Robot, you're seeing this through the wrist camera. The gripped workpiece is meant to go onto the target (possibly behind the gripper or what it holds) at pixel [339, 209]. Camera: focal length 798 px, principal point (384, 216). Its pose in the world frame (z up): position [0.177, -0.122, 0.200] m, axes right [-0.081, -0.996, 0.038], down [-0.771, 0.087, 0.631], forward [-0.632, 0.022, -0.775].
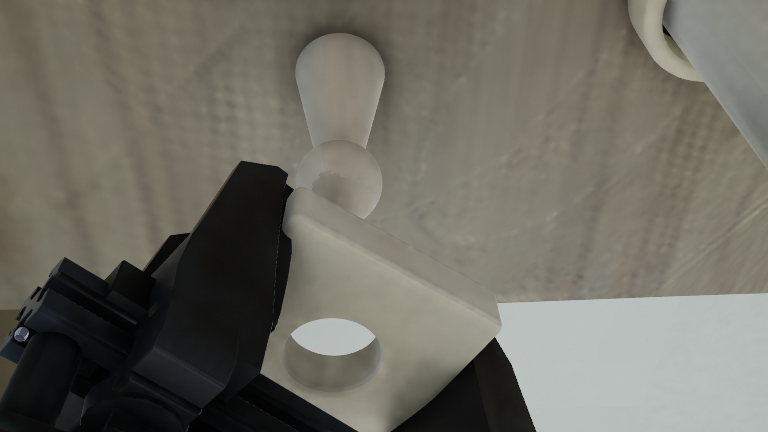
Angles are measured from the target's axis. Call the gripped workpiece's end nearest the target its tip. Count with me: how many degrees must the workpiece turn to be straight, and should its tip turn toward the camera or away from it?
5 degrees, toward the camera.
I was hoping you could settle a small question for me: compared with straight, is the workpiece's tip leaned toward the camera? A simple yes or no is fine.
No
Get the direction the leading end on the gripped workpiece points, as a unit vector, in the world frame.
[-0.09, 0.00, -1.00]
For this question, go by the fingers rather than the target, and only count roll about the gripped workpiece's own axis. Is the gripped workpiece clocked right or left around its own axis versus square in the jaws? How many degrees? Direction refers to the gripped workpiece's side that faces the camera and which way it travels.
9° left
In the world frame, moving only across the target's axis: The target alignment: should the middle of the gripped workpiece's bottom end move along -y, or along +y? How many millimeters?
0.5 mm -y
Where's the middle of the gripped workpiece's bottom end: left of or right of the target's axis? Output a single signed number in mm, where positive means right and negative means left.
-0.5
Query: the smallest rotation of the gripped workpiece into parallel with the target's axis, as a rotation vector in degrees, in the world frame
[0, -5, 0]
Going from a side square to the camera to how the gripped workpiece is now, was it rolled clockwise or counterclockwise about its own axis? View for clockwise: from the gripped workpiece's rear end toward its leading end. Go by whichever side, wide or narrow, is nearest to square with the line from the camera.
clockwise
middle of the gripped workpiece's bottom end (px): (335, 320)
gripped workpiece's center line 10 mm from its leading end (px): (334, 357)
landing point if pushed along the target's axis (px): (336, 209)
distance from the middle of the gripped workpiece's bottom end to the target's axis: 0.5 mm
